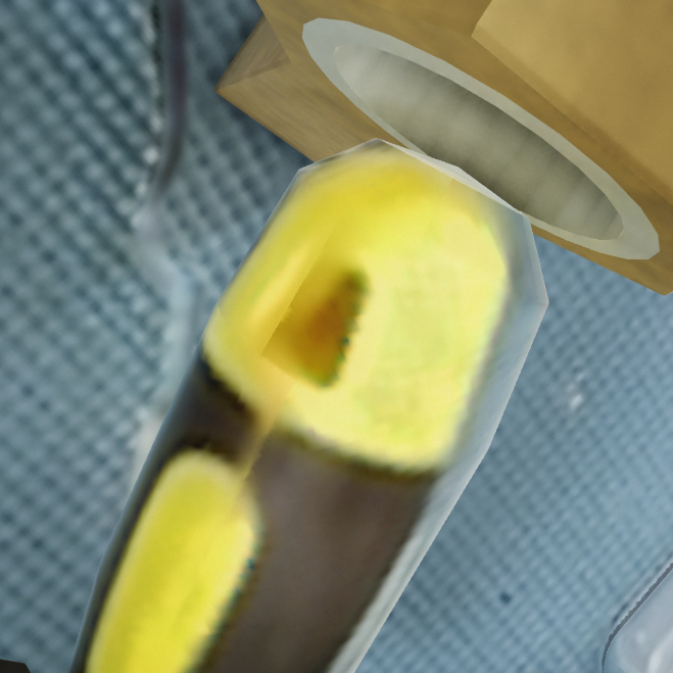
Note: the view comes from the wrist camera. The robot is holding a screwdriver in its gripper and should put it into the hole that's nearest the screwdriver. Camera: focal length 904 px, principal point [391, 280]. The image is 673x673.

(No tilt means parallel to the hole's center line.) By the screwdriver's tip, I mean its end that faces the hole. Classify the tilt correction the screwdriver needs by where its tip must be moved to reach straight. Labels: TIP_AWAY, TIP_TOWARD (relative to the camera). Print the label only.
TIP_AWAY
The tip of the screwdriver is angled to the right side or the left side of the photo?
It is angled to the left side.
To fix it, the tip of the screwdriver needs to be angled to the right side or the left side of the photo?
It needs to be angled to the right side.
